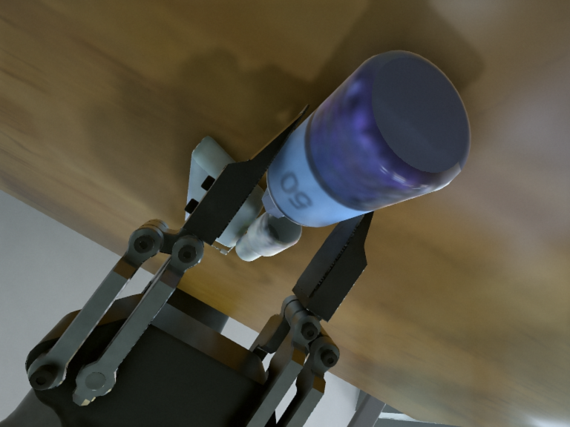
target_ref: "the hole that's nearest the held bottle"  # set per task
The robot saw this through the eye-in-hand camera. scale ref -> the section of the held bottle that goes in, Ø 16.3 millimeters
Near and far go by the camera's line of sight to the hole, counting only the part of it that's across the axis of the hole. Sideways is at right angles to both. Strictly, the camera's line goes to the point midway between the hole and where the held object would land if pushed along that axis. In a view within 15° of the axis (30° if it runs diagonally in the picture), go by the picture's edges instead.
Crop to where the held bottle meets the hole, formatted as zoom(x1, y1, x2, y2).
zoom(220, 120, 380, 280)
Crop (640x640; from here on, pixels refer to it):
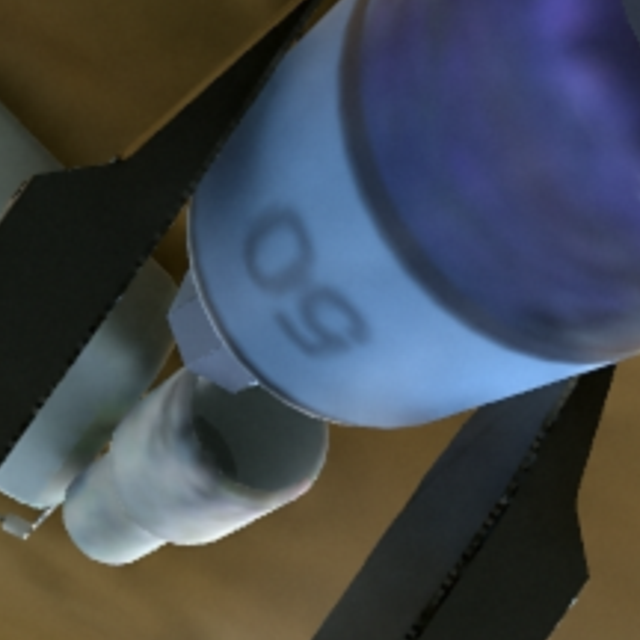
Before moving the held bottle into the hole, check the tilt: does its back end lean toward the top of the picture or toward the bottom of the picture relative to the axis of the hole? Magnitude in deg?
Down, 4°
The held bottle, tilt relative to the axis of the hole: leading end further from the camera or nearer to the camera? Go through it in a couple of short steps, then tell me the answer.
If it were straight, the held bottle would be seen about 36° from end-on
It's seen about 26° from end-on
Its back end leans 36 - 26 = 10° nearer to the camera, so its leading end points further from the camera
Answer: Further
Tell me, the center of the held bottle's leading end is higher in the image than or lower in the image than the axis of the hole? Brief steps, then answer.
Leading end at (233, 323), hole at (258, 418)
Gap along the axis ≈ 4.9 mm
Pushed straight in, it lands at (215, 337)
Its miss has a component of 90.7 px toward the top of the picture
Scale that way ≈ 7.81 px/mm
Offset = 90.7 / 7.81 = 11.6 mm
Answer: Higher
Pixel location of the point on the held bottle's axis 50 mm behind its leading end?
(433, 202)
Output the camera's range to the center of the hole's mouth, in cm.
17.6 cm
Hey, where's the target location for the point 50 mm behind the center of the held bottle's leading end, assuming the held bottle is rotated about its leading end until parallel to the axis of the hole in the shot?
(474, 134)
